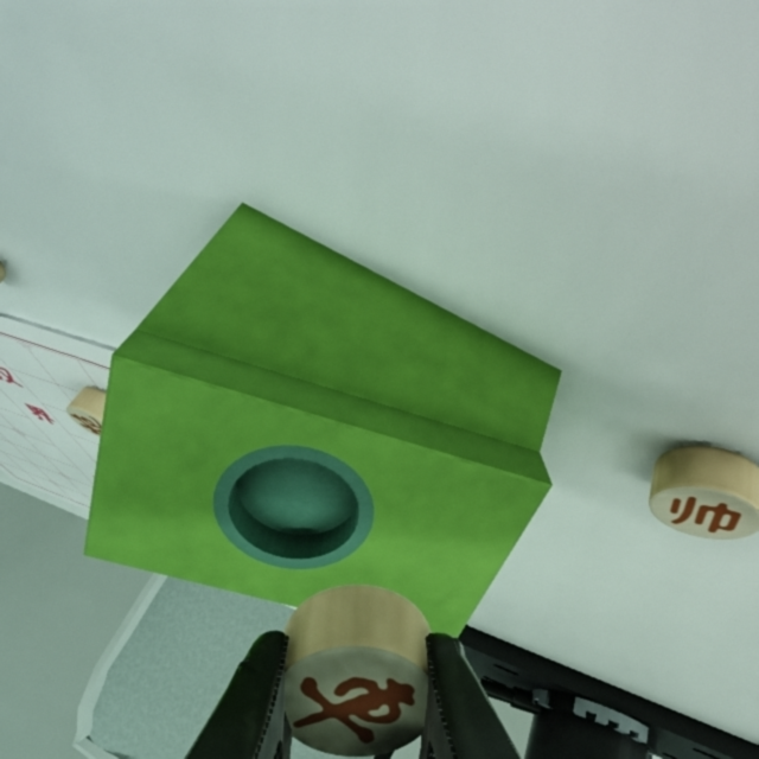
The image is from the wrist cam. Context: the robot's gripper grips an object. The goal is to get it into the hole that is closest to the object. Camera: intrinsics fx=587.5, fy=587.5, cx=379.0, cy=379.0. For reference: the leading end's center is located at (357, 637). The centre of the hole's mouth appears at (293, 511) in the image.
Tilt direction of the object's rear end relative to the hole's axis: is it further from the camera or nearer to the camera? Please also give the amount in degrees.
4° nearer
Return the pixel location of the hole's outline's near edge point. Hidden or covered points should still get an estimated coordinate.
(298, 458)
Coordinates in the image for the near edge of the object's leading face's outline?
(367, 581)
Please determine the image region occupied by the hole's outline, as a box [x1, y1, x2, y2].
[228, 458, 358, 558]
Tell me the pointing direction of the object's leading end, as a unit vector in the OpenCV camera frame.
[0.00, -0.42, 0.91]
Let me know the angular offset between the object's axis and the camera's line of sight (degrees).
48
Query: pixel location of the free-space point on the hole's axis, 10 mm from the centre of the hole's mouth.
(286, 546)
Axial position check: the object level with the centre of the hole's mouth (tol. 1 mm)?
no
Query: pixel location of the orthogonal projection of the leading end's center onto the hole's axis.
(269, 628)
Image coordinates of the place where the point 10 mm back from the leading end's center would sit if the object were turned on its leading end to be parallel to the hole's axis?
(355, 694)
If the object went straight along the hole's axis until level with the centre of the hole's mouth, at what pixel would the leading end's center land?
(363, 519)
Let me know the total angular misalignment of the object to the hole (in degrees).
4
